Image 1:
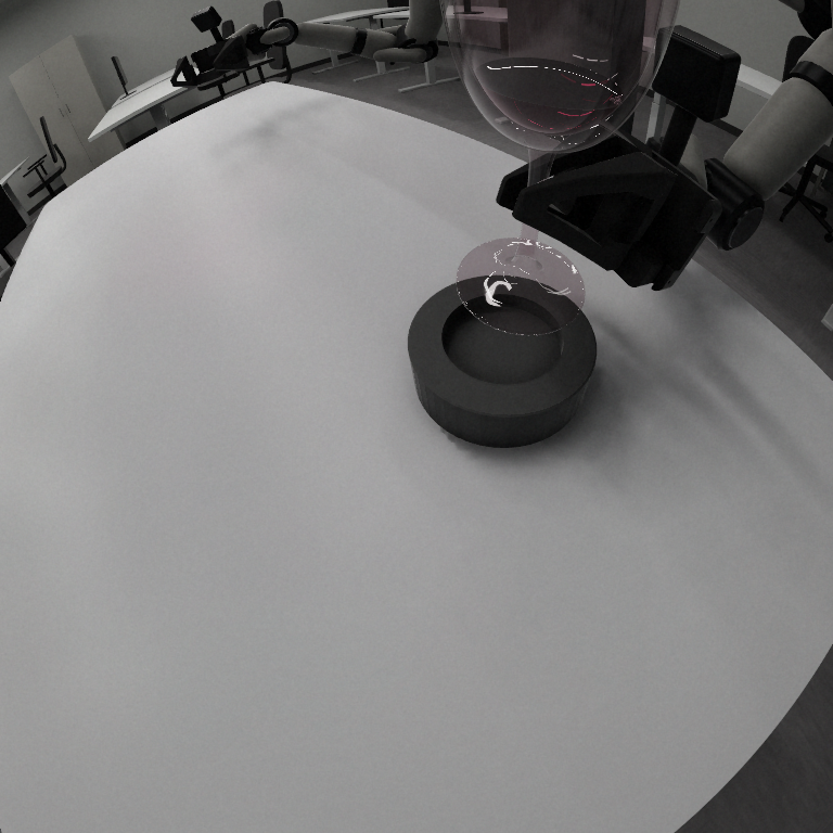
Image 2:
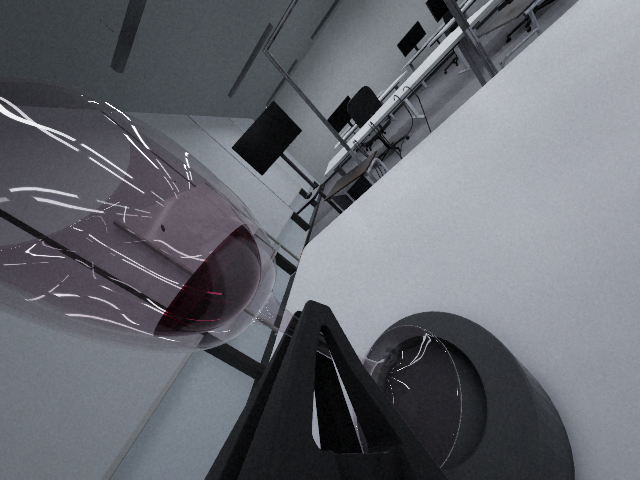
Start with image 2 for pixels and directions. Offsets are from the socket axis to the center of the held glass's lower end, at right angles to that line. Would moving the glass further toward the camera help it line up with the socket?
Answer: No

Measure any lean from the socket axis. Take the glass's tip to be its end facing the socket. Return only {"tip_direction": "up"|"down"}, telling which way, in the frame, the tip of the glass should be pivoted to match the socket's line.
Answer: {"tip_direction": "down"}

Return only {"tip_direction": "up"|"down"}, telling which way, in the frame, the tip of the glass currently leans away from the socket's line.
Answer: {"tip_direction": "up"}

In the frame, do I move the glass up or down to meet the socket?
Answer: up

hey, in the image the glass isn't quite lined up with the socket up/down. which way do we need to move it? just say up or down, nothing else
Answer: up

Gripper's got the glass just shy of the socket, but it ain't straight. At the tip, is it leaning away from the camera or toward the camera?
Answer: Toward
